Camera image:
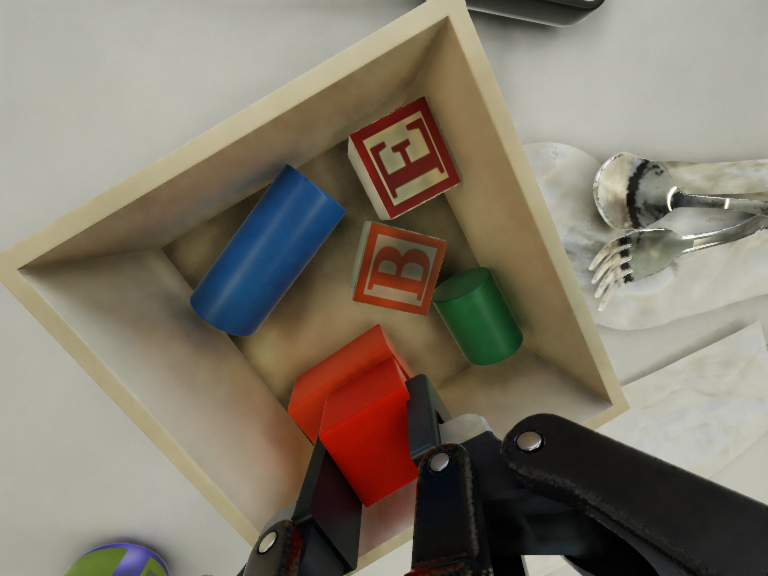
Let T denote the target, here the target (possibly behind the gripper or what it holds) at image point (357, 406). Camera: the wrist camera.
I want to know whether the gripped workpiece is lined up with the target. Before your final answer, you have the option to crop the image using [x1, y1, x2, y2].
[210, 230, 500, 520]
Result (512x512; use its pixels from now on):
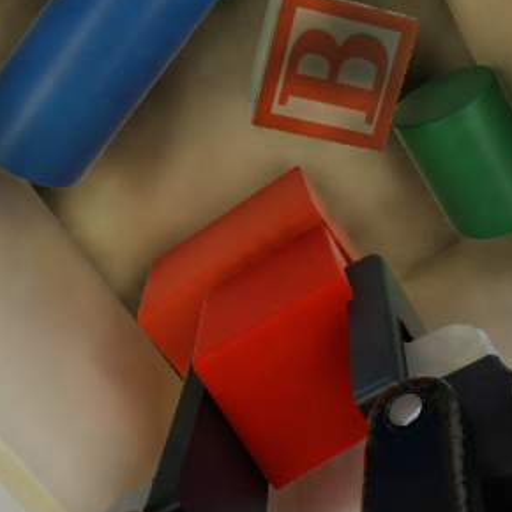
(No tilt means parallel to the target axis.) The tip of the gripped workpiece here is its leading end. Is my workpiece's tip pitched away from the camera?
Yes.
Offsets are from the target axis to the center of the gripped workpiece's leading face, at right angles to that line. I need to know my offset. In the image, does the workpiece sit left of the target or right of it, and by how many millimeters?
Right of it, 7.9 mm
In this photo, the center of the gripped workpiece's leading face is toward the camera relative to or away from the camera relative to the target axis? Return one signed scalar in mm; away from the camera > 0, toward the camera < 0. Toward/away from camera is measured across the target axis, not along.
-0.6
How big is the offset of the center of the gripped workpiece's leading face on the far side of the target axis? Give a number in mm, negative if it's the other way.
-0.6
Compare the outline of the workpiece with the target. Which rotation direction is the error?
Clockwise
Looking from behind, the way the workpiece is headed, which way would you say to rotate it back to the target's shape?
Counterclockwise.
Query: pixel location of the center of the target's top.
x=260, y=311
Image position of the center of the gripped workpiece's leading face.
x=295, y=307
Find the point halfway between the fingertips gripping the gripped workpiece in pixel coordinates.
x=310, y=339
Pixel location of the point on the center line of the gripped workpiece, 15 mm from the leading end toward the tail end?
x=301, y=343
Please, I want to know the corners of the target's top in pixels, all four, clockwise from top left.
x=133, y=323, x=313, y=204, x=381, y=300, x=211, y=412
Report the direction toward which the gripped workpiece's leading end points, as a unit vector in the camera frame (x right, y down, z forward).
[-0.09, -0.12, 0.99]
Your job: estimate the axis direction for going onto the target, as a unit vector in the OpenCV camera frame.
[-0.13, -0.21, 0.97]
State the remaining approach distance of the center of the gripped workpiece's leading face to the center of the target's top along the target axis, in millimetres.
1.8 mm
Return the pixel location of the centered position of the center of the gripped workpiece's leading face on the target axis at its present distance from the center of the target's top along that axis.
x=261, y=316
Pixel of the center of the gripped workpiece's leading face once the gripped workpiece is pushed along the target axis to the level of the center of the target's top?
x=295, y=302
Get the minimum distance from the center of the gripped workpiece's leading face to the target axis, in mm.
8.0
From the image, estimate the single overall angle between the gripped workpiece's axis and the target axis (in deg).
6
